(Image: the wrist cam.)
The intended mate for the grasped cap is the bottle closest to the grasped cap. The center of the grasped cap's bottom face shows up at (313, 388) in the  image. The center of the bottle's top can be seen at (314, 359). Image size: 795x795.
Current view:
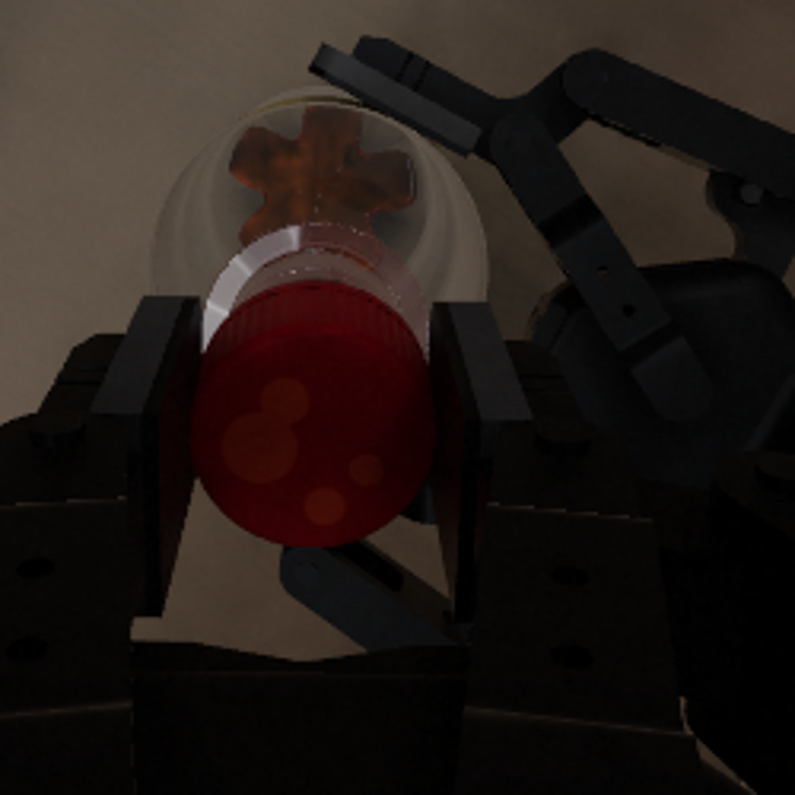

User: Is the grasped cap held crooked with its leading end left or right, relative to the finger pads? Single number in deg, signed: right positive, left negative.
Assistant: -1
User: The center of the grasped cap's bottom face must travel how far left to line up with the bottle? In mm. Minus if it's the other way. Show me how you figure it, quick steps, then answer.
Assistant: Leading end at (313, 388), bottle at (314, 359)
Gap along the axis ≈ 6.6 mm
Pushed straight on, it lands at (313, 376)
Its miss has a component of 1.1 px left
Scale that way ≈ 7.58 px/mm
Offset = 1.1 / 7.58 = 0.1 mm
Answer: -0.1
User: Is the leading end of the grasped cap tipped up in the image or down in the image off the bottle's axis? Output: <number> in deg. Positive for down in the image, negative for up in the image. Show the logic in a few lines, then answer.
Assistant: Leading end at (313, 388)
10 mm back along its center line: (313, 422)
If it were straight, that would be at (314, 409)
The difference has a component of 13.5 px down in the image
At about 8.17 px/mm, that's 13.5 / 8.17 = 1.7 mm
Its tail end leans asin(1.7 / 10) = 10° that way, so its leading end points up in the image
Answer: -10
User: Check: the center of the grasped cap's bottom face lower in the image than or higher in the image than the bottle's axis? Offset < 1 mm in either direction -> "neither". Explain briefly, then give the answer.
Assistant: Leading end at (313, 388), bottle at (314, 359)
Gap along the axis ≈ 6.6 mm
Pushed straight on, it lands at (313, 376)
Its miss has a component of 16.9 px down in the image
Scale that way ≈ 7.43 px/mm
Offset = 16.9 / 7.43 = 2.3 mm
Answer: lower
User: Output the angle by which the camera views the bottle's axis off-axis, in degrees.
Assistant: 13°
